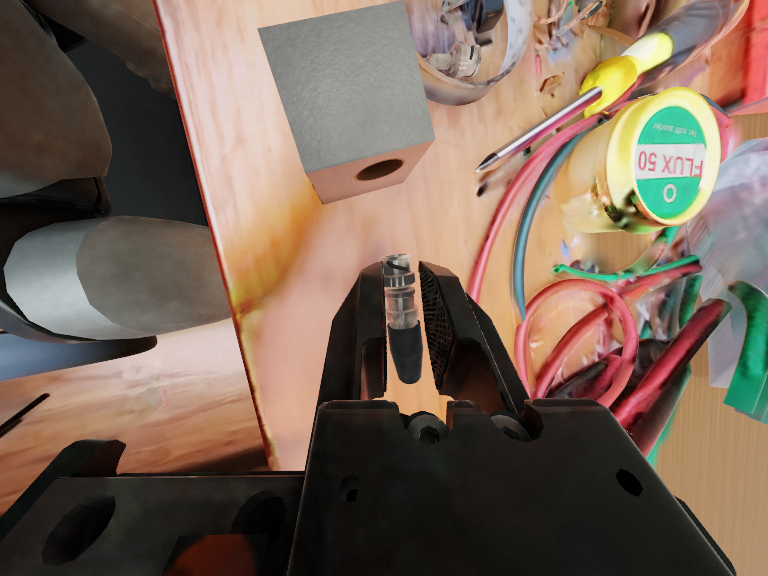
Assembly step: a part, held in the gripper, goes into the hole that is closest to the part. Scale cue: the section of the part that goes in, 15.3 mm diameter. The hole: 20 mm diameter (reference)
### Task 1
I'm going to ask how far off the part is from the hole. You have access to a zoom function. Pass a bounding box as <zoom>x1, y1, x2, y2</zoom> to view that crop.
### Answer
<zoom>280, 110, 560, 390</zoom>
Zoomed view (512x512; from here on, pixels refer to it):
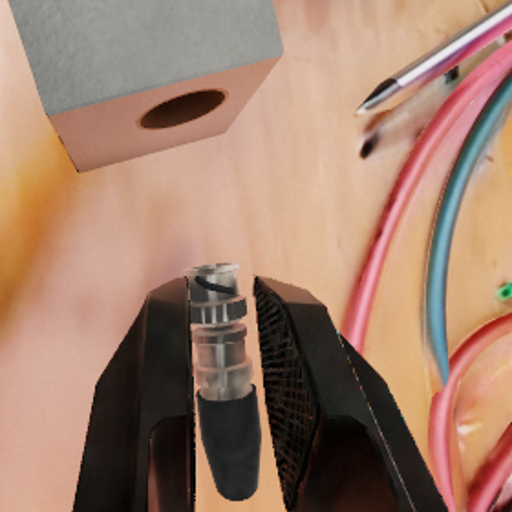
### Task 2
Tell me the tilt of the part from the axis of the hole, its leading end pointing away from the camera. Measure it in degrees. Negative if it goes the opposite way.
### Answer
-1
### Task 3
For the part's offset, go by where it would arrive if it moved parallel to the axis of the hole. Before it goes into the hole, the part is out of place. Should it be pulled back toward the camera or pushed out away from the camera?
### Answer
Pushed out
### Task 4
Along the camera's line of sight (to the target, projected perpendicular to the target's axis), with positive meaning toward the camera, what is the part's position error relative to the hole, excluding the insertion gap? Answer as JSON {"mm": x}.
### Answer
{"mm": 2.7}
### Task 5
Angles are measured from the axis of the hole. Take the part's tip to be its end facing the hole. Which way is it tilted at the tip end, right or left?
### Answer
right
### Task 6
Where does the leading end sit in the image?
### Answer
[210, 266]
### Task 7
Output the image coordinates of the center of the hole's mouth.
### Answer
[182, 111]
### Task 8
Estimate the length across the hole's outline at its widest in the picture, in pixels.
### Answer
90 px
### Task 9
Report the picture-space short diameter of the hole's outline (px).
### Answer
27 px
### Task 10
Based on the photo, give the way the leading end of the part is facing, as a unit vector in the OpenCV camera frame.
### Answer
[-0.13, -0.97, -0.20]
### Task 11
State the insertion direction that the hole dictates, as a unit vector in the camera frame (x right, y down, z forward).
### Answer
[-0.28, -0.94, -0.18]
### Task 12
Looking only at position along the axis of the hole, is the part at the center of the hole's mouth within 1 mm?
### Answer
no
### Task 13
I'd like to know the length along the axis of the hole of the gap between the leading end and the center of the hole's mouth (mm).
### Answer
35.1 mm
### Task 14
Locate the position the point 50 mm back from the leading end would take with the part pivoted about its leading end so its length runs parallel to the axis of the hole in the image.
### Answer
[264, 455]
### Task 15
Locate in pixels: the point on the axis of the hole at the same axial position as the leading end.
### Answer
[223, 261]
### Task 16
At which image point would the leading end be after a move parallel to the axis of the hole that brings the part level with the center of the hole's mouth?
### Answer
[167, 112]
